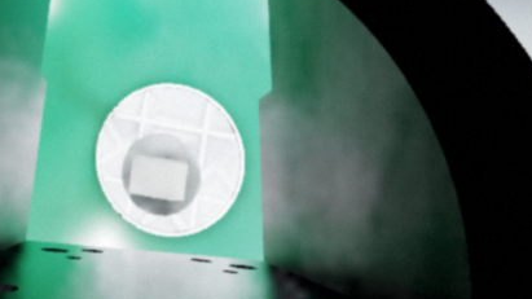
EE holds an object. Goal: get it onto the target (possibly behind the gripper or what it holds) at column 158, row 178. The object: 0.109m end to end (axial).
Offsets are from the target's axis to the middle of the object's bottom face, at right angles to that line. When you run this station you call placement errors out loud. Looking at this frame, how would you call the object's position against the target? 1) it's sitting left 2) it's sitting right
1
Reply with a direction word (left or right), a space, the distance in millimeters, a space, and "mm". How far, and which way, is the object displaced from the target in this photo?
left 2 mm
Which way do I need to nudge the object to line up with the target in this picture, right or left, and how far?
Right, 2 mm
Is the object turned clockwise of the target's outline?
No.
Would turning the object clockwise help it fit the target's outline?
Yes.
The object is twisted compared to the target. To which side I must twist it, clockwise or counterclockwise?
Clockwise
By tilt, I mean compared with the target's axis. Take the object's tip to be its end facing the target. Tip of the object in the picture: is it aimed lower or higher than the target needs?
lower
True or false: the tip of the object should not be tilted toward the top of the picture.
False
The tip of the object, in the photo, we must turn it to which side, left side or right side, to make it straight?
right
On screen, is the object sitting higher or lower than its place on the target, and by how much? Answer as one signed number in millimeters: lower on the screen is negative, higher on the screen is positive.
+5 mm
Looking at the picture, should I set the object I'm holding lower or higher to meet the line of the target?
lower
